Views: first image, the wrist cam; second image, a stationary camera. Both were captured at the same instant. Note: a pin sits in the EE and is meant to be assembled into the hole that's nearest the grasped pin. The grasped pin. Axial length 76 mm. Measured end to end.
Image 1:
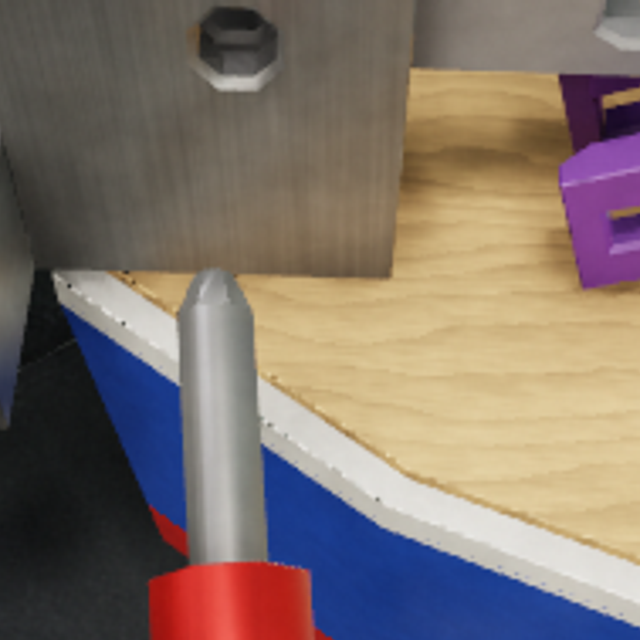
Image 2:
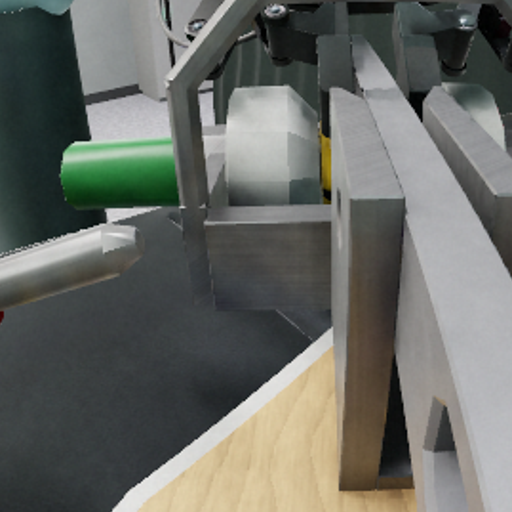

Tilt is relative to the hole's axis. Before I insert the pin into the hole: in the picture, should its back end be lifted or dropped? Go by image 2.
Lifted
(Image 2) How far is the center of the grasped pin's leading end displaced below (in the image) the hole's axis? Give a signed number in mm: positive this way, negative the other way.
1.8
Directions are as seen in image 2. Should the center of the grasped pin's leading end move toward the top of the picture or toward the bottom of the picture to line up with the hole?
Up
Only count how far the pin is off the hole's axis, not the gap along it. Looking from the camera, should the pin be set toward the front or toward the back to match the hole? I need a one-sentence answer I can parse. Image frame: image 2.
It should be set toward the front.
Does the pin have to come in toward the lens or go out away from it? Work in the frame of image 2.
in
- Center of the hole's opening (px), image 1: (236, 48)
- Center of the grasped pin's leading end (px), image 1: (213, 276)
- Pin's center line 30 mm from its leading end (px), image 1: (228, 550)
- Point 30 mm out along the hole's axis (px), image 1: (215, 255)
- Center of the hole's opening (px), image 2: (340, 223)
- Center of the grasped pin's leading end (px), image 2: (140, 240)
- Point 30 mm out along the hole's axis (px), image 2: (143, 228)
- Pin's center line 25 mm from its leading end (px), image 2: (12, 281)
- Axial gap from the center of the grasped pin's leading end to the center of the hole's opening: 30.9 mm
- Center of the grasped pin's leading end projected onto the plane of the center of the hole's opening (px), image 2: (340, 236)
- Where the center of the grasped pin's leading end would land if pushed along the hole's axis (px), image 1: (234, 65)
